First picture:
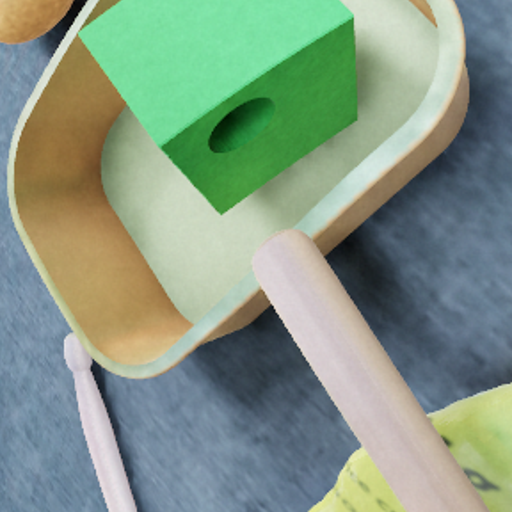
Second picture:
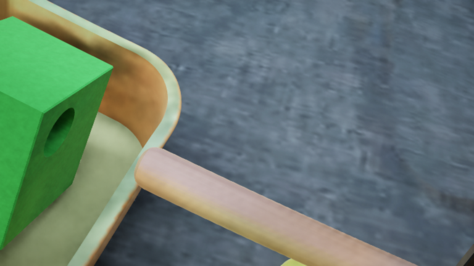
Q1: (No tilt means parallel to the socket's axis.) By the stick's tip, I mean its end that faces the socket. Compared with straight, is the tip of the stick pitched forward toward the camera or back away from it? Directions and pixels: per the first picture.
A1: The tip is pitched back away from the camera.
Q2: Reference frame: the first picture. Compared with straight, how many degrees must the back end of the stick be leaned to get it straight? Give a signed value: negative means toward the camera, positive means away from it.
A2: +4°
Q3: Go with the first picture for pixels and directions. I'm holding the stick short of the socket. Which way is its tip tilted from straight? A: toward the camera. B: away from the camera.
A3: B
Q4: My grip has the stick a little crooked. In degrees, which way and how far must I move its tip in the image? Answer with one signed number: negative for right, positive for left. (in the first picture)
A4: 2°
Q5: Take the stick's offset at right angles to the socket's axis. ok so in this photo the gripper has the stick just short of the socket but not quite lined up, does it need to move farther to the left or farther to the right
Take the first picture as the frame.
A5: farther to the right
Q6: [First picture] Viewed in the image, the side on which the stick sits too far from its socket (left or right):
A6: Left
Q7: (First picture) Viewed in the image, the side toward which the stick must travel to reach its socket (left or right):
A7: Right
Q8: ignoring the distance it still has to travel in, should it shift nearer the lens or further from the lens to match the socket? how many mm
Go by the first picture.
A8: further from the lens, 11.9 mm
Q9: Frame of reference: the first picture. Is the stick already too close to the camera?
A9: Yes
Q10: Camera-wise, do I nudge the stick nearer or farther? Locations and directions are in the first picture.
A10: farther
